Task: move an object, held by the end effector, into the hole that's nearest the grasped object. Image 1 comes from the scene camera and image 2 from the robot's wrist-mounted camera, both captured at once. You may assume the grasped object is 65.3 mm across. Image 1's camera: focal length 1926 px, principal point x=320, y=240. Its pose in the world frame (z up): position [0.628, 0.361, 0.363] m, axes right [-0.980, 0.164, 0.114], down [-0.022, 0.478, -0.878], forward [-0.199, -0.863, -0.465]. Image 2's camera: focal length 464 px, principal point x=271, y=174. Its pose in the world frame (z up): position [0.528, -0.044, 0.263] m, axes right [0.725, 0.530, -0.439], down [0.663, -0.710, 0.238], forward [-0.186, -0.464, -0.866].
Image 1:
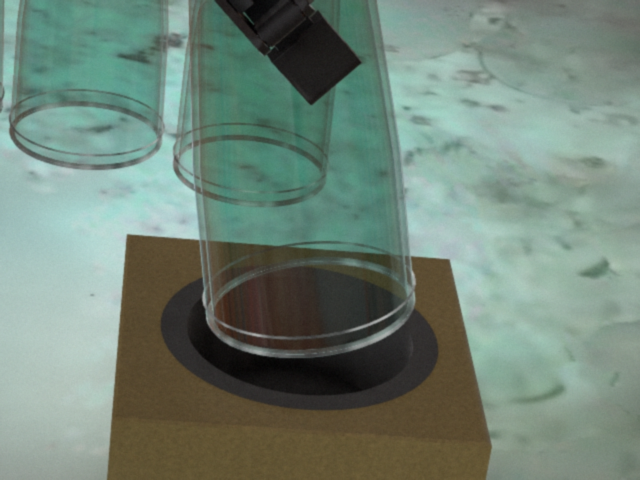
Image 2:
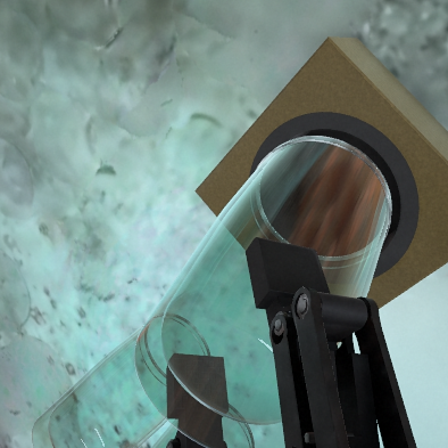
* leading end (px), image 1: x=310, y=308
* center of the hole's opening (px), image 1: x=300, y=333
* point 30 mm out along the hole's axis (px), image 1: x=310, y=248
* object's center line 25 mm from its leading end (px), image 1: x=303, y=234
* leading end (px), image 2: x=320, y=200
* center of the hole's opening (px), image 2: x=326, y=201
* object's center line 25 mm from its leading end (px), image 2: x=305, y=228
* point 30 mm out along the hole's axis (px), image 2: x=303, y=221
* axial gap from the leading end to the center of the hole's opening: 11.2 mm
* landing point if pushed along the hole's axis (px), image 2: x=328, y=194
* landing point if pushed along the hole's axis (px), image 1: x=306, y=339
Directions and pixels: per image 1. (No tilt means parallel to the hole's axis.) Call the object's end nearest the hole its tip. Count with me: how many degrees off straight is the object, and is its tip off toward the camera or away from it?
2 degrees, toward the camera.
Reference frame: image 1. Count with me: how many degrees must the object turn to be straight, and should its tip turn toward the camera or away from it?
2 degrees, away from the camera.
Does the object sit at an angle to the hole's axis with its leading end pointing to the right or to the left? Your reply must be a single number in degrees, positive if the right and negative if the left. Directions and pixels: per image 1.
11
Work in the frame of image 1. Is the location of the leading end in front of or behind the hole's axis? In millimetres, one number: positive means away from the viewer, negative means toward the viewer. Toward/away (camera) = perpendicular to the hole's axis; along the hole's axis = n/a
-3.3
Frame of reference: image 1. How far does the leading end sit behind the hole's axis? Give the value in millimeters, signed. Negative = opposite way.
-3.3
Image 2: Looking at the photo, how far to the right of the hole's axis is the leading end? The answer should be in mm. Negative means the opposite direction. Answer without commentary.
1.0
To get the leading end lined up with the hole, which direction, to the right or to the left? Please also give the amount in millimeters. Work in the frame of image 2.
1.0 mm left
